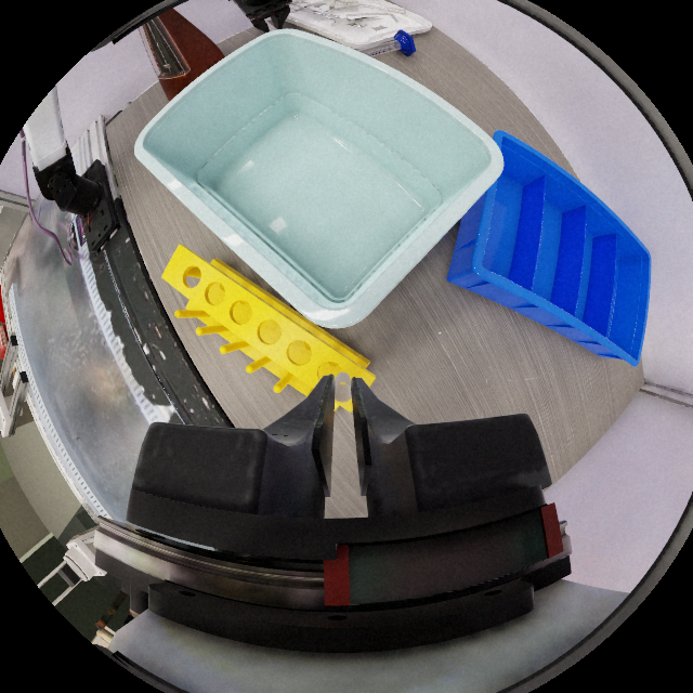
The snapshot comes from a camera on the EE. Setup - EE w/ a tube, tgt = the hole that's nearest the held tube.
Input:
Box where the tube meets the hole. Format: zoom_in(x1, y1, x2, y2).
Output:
zoom_in(290, 300, 400, 410)
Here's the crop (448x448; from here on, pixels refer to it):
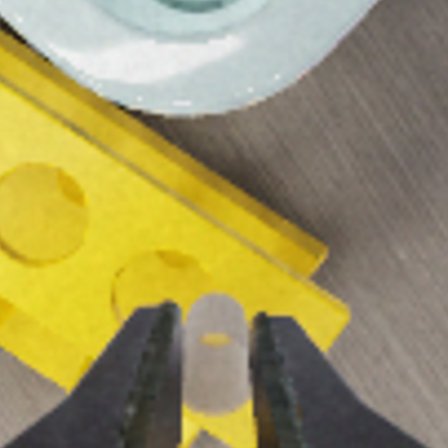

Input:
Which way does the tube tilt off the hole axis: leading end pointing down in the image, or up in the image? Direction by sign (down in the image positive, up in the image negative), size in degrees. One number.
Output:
8

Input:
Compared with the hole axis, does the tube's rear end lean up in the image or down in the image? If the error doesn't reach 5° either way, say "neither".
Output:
Up

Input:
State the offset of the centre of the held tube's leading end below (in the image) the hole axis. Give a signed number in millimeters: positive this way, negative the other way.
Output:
1.8

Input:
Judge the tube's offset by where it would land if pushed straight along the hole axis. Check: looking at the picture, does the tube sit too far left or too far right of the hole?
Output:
Too far right

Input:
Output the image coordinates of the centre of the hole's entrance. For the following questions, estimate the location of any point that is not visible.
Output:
(163,299)

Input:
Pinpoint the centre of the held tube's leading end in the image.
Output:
(216,318)

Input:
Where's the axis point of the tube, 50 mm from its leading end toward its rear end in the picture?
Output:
(215,349)

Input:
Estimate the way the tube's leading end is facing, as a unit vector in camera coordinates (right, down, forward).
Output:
[-0.01, 0.02, 1.00]

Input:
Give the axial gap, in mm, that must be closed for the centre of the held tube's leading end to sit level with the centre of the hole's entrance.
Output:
Hard to tell from nearly end-on: about 5 to 29 mm. A look from the side would settle it.

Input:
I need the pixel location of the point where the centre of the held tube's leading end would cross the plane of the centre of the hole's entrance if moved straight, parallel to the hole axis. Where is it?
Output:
(217,308)

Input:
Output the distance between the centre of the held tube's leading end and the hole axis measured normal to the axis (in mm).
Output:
11.2 mm
